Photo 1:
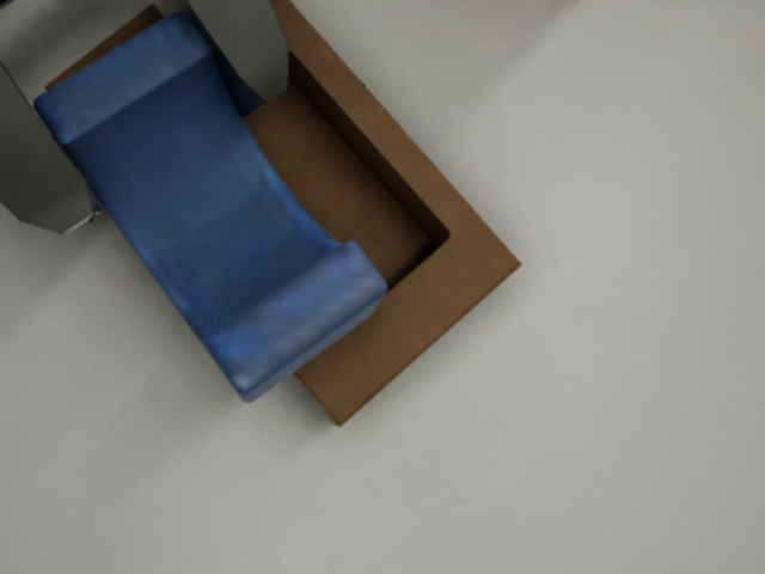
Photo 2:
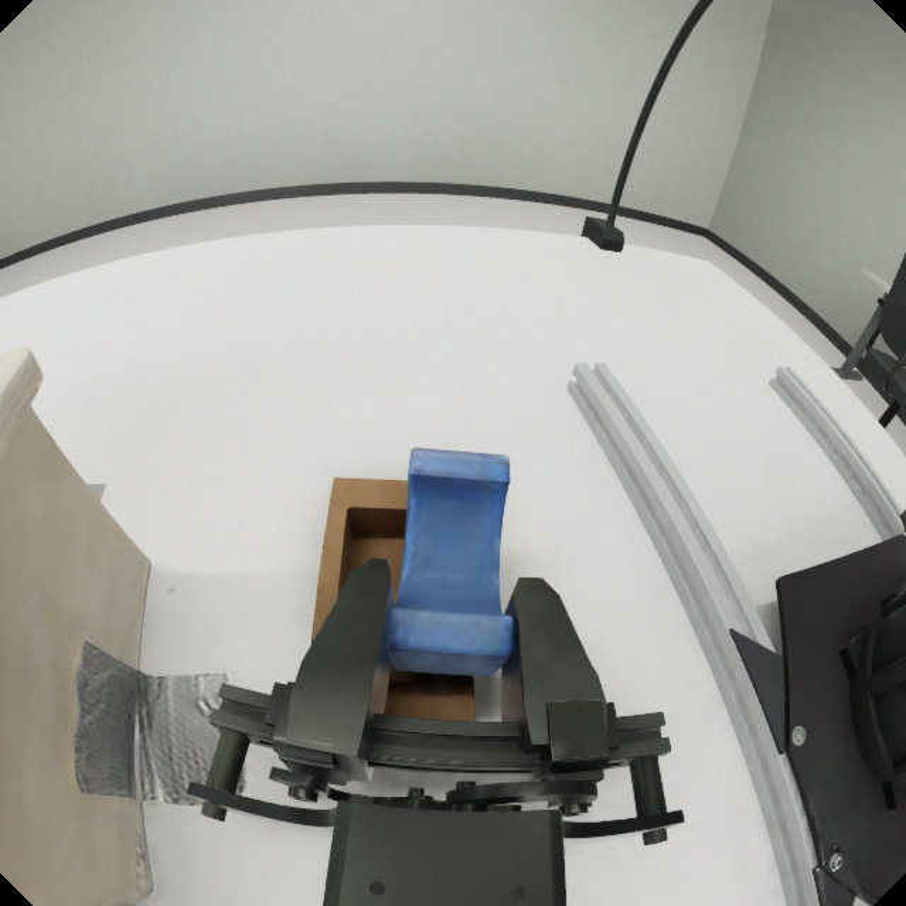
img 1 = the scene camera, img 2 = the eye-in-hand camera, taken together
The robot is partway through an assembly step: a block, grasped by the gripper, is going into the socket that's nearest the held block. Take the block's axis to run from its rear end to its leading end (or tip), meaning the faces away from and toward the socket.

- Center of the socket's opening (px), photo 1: (293, 168)
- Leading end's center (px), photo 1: (218, 234)
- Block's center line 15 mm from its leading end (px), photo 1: (214, 214)
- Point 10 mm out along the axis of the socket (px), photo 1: (294, 156)
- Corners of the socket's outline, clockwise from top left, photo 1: (131, 101), (251, 6), (453, 235), (337, 336)
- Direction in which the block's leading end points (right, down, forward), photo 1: [-0.11, 0.18, 0.98]
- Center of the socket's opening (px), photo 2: (386, 587)
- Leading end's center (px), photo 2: (449, 581)
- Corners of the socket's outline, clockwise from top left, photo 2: (347, 506), (433, 510), (436, 682), (330, 678)
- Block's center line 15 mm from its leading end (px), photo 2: (452, 562)
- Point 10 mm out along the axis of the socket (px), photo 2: (385, 574)
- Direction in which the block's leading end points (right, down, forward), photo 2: [-0.07, 0.63, 0.78]
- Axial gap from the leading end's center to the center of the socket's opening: 3 mm
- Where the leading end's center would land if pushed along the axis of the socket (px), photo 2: (448, 586)
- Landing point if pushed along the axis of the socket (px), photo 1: (219, 237)
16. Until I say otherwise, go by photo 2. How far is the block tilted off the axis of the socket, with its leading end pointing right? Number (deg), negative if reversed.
+2
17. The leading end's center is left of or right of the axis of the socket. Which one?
Right
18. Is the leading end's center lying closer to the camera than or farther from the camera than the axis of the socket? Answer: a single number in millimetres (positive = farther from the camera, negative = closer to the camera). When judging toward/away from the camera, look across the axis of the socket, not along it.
+2
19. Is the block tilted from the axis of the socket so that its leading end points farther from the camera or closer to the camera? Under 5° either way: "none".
none
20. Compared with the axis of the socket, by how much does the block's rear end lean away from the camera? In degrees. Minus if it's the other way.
-3
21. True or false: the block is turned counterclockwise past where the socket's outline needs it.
False
